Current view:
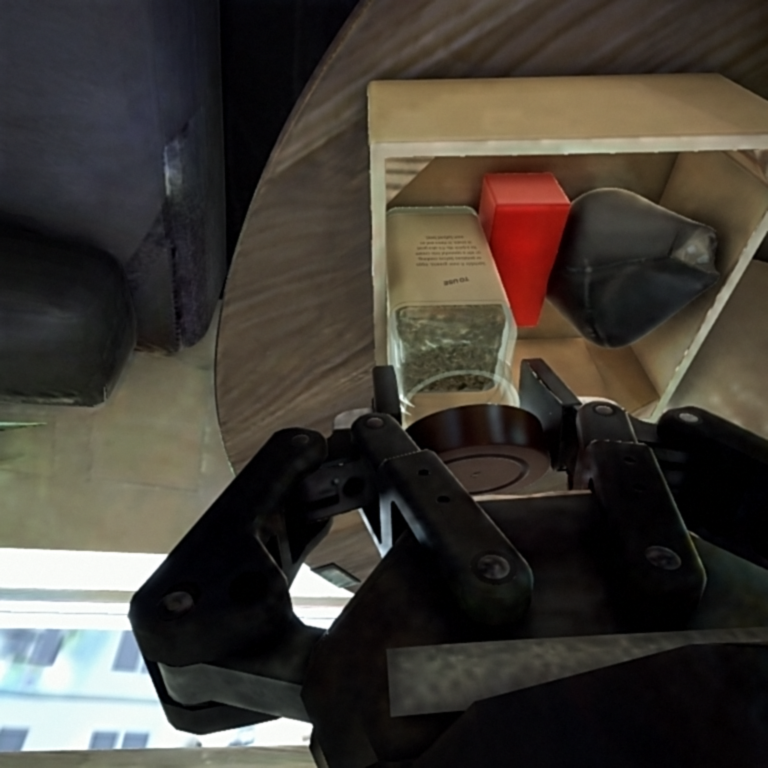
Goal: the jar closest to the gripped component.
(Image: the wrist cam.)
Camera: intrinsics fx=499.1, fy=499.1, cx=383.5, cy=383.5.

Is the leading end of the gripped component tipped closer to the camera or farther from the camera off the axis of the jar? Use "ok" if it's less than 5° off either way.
closer

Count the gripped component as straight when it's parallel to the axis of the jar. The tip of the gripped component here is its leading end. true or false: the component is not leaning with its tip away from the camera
true

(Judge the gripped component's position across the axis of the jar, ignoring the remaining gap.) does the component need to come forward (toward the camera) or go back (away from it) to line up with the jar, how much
forward, 2.8 mm

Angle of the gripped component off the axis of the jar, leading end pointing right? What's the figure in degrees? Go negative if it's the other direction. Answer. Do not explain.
2

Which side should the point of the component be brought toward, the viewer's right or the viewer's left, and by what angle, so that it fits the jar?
The viewer's left, 2°

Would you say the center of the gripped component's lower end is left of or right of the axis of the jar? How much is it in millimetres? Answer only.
right, 1.5 mm

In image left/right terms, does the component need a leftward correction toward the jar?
Yes

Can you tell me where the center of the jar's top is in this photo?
[458, 413]

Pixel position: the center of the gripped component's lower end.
[468, 439]

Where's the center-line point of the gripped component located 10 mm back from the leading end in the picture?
[473, 469]

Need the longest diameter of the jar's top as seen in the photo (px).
121 px

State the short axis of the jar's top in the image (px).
79 px

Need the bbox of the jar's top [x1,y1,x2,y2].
[399, 369, 519, 449]

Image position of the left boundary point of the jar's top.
[399, 423]

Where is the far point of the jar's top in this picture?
[466, 448]

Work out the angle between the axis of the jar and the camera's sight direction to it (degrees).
50°

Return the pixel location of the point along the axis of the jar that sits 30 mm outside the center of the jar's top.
[474, 494]

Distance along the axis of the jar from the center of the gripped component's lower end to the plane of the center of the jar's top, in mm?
8.8 mm

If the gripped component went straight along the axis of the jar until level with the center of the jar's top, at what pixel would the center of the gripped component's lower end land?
[464, 417]
